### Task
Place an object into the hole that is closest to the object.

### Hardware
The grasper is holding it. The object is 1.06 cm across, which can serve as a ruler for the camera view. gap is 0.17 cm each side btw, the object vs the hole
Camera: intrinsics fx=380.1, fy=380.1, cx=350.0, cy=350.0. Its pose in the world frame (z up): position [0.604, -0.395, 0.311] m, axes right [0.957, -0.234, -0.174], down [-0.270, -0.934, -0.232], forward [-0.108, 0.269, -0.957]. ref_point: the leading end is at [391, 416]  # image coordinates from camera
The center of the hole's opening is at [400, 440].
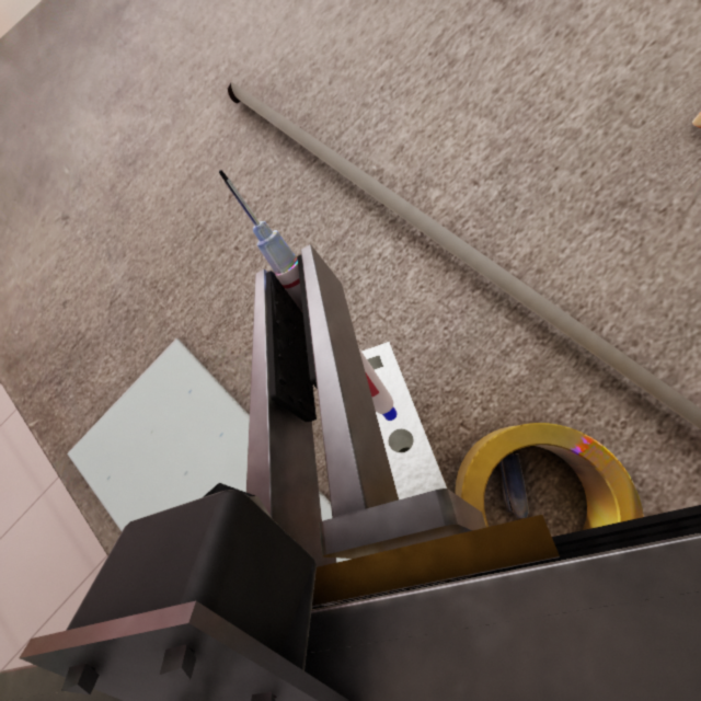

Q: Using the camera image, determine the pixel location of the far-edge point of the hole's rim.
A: [396, 429]
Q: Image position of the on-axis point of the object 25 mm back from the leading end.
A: [369, 383]
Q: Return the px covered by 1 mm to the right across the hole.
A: 1.8
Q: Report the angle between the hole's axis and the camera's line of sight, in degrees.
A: 24
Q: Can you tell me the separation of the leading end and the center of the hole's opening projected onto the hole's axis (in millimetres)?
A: 30
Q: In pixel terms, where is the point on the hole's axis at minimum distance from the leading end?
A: [391, 415]
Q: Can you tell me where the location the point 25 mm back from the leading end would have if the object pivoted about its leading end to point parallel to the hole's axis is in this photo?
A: [382, 390]
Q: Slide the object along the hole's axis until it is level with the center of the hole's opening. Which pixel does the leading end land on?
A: [401, 440]
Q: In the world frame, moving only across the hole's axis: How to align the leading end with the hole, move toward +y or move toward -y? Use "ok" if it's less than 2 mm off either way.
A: ok
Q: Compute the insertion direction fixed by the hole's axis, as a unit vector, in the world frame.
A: [0.00, -0.39, -0.92]
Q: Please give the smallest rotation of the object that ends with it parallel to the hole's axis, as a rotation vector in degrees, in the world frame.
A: [14, 11, -5]
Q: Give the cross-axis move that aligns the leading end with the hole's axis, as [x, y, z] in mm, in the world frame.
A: [-0.1, 0.1, -0.1]
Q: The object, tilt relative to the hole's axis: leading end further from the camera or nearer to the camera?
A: nearer
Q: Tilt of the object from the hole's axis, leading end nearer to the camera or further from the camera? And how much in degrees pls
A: 16° nearer
